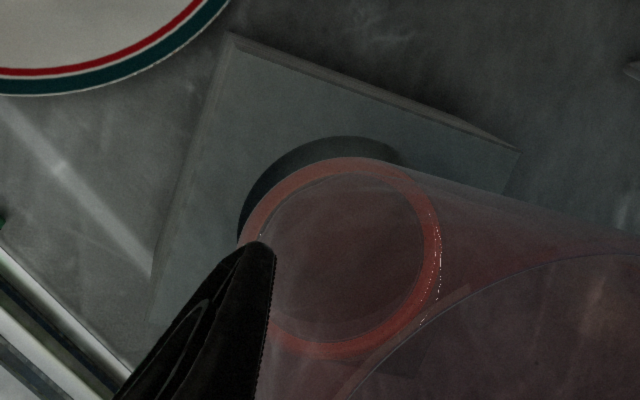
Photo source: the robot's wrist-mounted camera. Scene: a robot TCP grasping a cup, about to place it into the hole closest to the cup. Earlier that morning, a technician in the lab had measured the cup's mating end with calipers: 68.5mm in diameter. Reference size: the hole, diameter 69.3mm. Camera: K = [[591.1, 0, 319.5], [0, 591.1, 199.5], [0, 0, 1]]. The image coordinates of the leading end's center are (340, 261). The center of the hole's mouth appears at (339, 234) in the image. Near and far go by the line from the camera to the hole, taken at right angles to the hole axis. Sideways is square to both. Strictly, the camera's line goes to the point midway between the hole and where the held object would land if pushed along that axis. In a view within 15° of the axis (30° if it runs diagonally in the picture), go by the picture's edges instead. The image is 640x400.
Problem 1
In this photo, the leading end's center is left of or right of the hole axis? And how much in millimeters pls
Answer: left, 3.5 mm
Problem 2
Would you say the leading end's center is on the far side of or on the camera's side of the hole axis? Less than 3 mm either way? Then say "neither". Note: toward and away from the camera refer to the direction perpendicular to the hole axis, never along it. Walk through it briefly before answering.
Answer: Leading end at (340, 261), hole at (339, 234)
Gap along the axis ≈ 33.6 mm
Pushed straight in, it lands at (317, 217)
Its miss has a component of 25.8 px towards the camera
Scale that way ≈ 2.67 px/mm
Offset = 25.8 / 2.67 = 9.7 mm
Answer: camera's side
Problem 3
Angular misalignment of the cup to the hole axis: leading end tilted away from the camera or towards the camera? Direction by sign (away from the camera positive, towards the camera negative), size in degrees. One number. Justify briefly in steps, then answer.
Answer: If it were straight, the cup would be seen about 29° from end-on
It's seen about 29° from end-on
Its rear end leans 29 - 29 = 0°
Answer: 0
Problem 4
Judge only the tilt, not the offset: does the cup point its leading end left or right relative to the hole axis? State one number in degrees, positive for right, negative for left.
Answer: -6
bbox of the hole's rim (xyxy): [237, 136, 435, 323]
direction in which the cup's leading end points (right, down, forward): [-0.27, -0.28, 0.92]
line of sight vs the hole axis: 27°
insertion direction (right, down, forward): [-0.20, -0.34, 0.92]
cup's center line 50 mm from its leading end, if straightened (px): (397, 368)
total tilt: 6°
